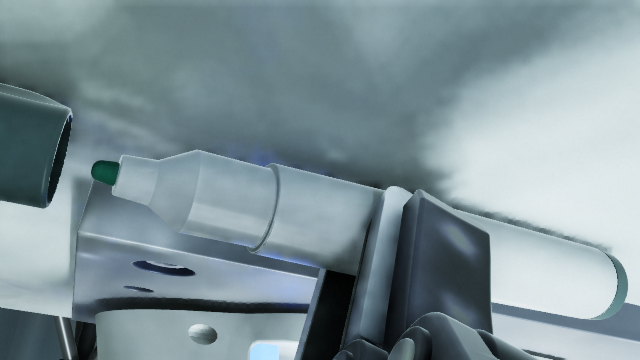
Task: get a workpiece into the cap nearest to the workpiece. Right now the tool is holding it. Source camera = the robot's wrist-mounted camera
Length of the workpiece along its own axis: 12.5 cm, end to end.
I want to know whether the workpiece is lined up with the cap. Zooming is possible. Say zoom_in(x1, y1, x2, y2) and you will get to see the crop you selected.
zoom_in(10, 10, 270, 270)
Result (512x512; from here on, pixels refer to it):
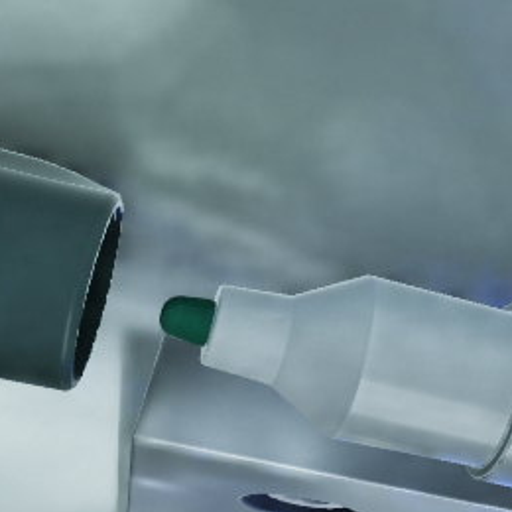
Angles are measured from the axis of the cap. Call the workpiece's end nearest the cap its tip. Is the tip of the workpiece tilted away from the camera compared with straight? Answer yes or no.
no
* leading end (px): (160, 312)
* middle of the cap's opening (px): (98, 293)
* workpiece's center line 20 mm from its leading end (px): (390, 365)
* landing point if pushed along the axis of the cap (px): (93, 297)
